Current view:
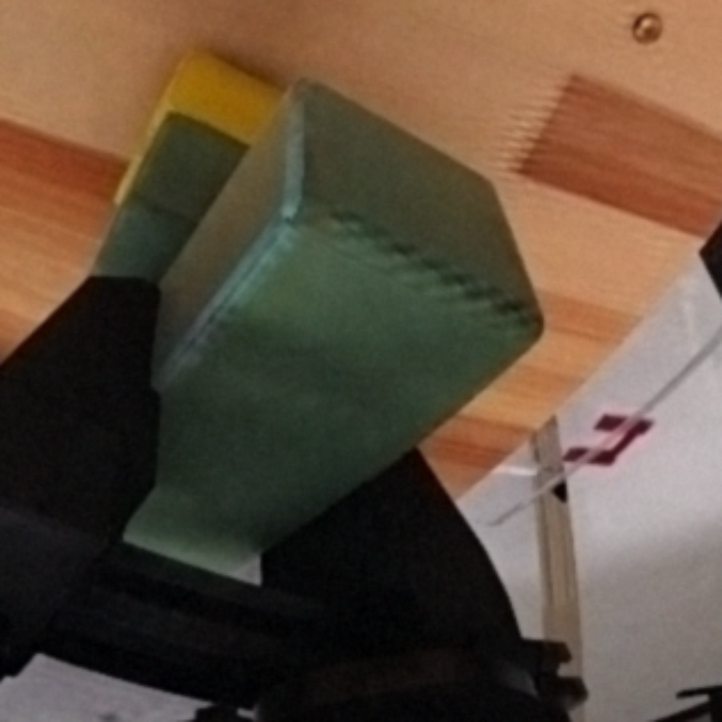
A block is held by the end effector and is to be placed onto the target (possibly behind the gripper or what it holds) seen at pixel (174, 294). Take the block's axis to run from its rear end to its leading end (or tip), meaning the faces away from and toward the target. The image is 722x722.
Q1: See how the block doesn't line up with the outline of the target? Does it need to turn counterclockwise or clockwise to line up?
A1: counterclockwise

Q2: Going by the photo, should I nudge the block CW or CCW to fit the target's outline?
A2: Nudge it 8° CCW.

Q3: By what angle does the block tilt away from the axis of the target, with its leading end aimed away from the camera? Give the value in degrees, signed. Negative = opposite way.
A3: 5

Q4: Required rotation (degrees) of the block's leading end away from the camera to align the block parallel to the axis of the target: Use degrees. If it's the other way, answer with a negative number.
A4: -5

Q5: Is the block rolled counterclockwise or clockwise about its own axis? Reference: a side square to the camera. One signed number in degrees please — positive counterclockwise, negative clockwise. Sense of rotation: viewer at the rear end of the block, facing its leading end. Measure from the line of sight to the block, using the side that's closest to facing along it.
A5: -24

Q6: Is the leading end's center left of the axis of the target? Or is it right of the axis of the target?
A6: right

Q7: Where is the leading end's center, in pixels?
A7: (232, 341)

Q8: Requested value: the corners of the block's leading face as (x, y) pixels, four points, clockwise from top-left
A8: (301, 65), (495, 178), (191, 491), (53, 434)

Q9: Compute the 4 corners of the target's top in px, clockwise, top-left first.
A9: (112, 196), (294, 270), (226, 372), (73, 312)

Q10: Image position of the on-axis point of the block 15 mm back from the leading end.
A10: (222, 416)

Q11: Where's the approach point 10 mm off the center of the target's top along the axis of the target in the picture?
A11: (159, 339)

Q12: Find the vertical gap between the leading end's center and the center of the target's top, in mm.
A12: 7.9

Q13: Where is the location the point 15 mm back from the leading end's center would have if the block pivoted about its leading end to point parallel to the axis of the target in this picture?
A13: (214, 420)

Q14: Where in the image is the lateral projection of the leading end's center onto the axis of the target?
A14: (162, 329)

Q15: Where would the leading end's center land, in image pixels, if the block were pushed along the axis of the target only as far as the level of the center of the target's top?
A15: (241, 305)
